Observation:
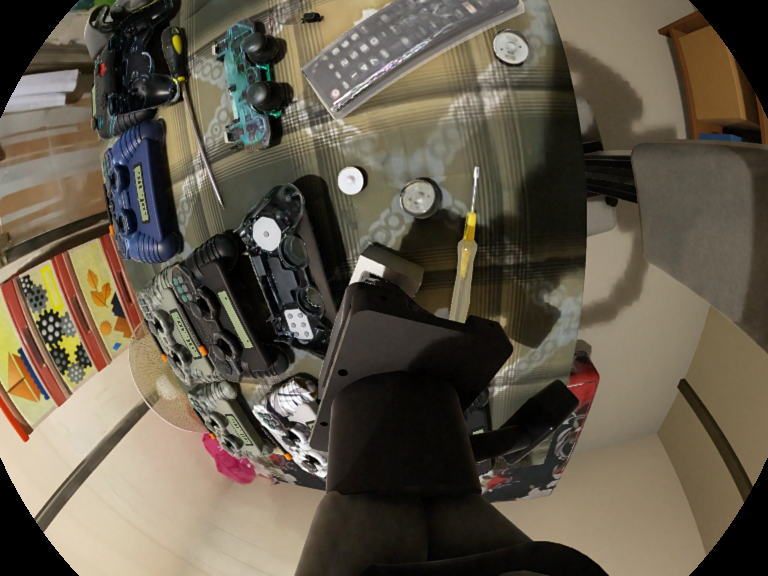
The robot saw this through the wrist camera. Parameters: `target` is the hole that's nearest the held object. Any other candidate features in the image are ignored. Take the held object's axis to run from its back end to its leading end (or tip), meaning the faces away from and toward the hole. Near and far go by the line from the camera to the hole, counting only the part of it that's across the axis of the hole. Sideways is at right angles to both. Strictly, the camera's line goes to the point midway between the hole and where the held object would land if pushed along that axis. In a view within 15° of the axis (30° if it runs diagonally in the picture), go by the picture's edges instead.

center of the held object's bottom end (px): [377, 286]
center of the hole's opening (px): [374, 284]
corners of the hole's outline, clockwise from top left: [364, 270], [392, 282], [384, 299], [357, 286]
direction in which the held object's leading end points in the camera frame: [0.20, -0.40, 0.89]
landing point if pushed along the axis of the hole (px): [377, 285]
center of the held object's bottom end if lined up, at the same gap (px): [374, 285]
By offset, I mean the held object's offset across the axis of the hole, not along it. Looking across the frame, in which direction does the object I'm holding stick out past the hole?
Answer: To the right.
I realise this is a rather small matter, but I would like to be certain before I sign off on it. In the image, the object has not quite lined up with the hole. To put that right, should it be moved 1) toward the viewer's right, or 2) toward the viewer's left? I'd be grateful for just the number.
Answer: 2
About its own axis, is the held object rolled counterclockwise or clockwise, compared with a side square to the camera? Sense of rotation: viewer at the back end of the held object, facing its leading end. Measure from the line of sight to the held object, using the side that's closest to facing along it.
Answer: counterclockwise
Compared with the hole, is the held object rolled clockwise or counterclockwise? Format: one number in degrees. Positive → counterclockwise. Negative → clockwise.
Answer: 14
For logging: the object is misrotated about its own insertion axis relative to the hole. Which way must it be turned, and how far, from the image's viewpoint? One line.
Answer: clockwise 14 degrees
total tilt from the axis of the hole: 0°
